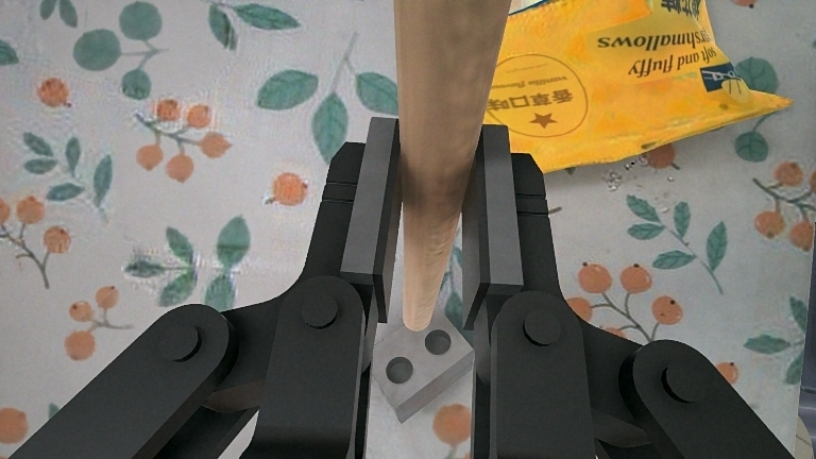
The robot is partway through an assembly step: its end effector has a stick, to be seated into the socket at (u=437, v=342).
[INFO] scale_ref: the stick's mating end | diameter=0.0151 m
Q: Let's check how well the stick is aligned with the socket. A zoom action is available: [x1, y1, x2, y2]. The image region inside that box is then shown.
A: [370, 240, 520, 390]
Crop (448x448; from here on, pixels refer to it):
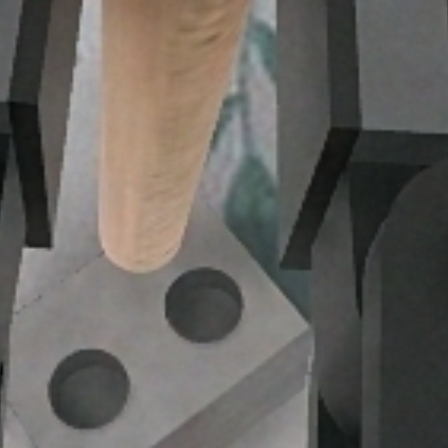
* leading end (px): [140, 231]
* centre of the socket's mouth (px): [203, 304]
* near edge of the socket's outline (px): [209, 343]
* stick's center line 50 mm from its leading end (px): [148, 154]
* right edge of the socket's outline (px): [243, 299]
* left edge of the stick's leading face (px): [98, 236]
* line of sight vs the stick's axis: 12 degrees
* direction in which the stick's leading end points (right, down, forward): [0.00, 0.41, 0.91]
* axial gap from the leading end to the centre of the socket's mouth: 31.6 mm
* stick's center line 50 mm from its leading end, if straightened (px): [115, 84]
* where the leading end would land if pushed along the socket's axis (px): [152, 299]

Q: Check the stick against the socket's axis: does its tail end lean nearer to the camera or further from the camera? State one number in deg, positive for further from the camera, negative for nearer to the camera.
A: -13

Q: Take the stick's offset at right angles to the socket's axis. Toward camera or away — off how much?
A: 2.4 mm away from the camera.

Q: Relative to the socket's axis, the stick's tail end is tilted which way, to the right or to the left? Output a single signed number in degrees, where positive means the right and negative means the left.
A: 4

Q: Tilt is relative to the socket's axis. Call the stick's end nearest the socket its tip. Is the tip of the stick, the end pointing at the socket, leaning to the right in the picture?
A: No
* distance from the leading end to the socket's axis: 10.2 mm
